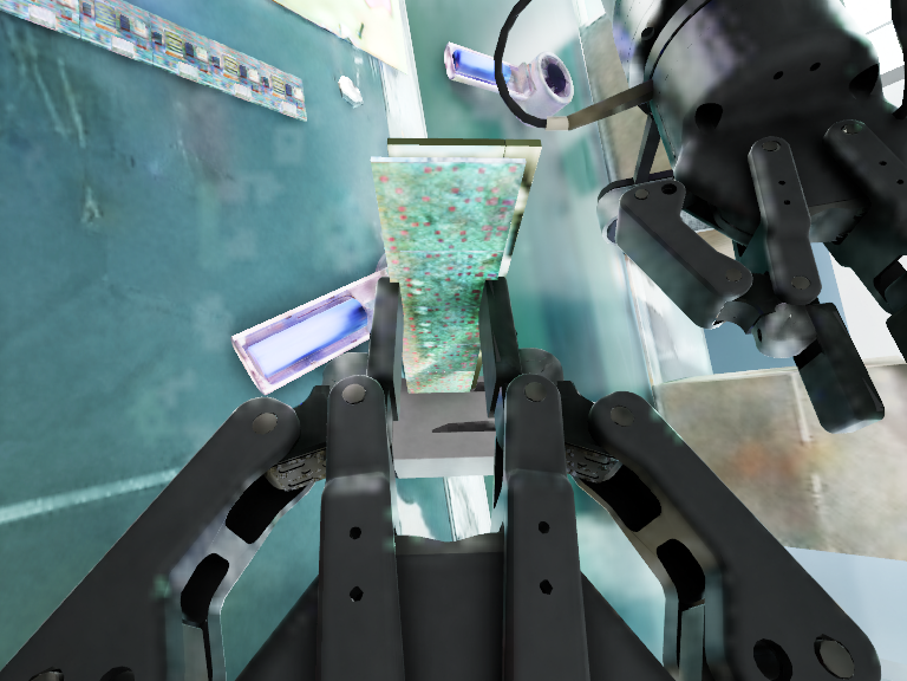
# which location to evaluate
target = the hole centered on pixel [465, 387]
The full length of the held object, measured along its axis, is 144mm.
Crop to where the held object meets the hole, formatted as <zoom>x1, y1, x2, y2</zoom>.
<zoom>330, 270, 520, 460</zoom>
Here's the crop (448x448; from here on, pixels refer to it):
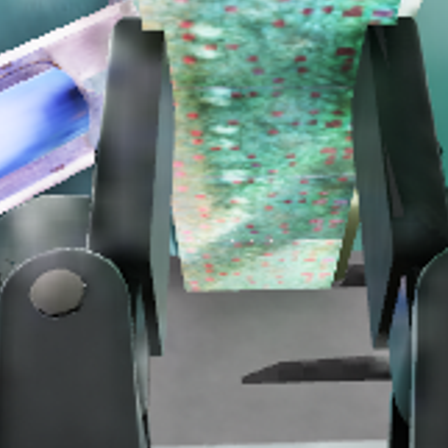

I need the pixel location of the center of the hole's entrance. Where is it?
[320, 276]

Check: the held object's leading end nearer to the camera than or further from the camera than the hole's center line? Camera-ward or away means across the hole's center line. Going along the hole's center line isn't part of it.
nearer

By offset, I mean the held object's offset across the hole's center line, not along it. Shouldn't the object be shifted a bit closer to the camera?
No

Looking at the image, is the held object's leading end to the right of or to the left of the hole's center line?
left

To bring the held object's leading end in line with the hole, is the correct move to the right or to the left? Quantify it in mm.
12 mm right

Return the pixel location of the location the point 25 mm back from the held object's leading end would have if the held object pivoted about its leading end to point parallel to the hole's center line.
[267, 235]

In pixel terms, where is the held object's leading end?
[265, 280]

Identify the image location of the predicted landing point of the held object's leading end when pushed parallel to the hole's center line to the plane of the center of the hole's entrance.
[265, 281]

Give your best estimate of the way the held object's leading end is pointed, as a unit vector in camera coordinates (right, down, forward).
[-0.04, 0.43, 0.90]

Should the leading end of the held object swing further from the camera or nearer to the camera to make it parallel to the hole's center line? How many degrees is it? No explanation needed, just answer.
1° nearer

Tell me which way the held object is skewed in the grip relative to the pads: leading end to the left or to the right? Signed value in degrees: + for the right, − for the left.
0

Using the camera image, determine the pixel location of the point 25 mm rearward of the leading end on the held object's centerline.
[267, 237]
